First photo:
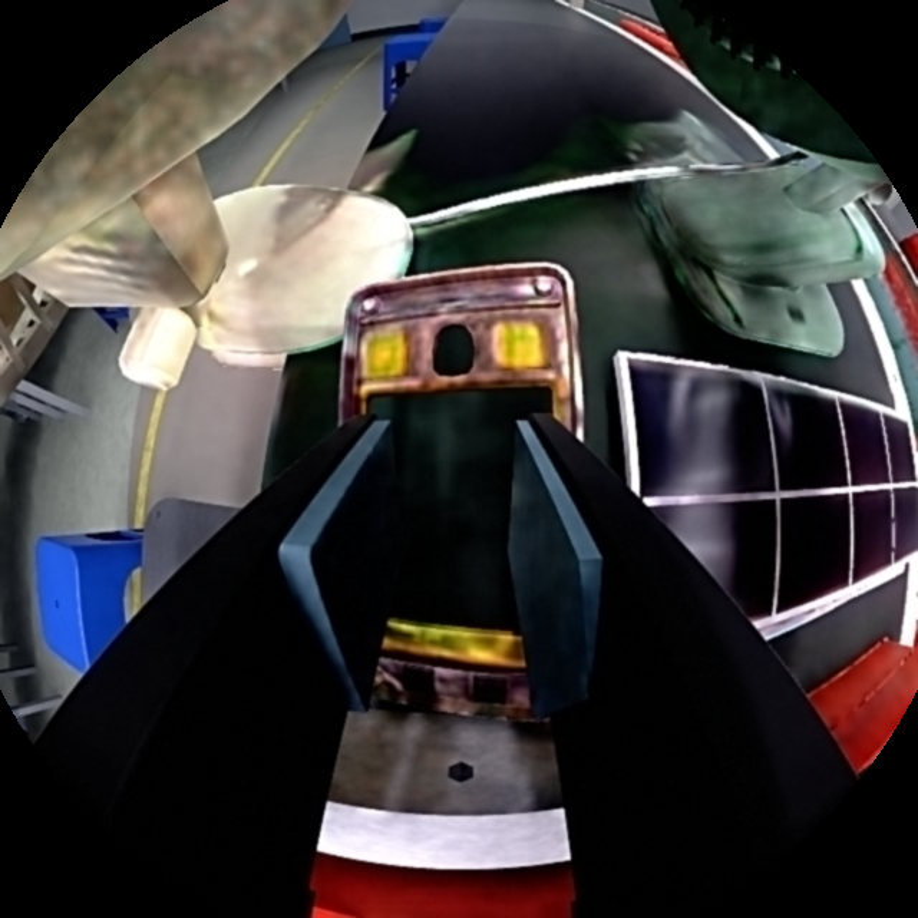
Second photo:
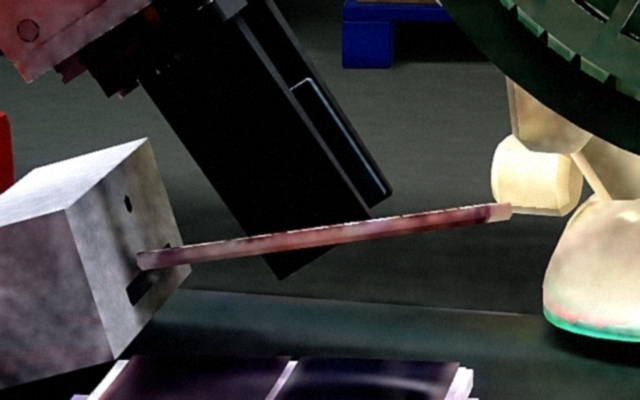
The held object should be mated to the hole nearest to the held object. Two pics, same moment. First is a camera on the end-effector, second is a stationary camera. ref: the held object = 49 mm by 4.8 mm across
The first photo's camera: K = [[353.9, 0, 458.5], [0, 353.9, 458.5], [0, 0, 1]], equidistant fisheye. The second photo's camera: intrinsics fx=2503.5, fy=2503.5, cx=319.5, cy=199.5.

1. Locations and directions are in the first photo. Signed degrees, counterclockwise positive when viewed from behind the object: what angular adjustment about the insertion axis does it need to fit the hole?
+13
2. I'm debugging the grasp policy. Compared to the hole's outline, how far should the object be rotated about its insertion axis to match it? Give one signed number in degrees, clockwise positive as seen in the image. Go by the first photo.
-13°
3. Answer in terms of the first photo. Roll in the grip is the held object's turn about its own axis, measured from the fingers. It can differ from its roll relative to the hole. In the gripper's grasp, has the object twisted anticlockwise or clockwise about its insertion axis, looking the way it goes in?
Clockwise
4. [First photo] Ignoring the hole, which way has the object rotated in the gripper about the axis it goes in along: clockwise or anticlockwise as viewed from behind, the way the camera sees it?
clockwise
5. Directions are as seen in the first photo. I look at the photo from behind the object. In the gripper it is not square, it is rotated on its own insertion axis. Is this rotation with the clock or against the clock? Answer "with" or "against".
with
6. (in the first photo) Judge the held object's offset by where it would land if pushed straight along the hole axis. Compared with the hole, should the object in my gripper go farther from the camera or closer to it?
It should go farther from the camera.
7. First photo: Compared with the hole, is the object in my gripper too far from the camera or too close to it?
It's too close to the camera.
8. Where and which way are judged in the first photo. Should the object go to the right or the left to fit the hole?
It should go to the right.
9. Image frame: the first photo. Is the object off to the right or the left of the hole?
It's off to the left.
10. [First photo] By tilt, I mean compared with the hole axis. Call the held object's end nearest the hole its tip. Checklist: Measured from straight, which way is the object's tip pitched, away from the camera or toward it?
The tip is pitched 7° toward the camera.
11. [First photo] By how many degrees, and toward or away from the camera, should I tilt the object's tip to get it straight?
7 degrees, away from the camera.
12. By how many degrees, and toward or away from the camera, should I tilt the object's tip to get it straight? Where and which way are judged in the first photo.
7 degrees, away from the camera.
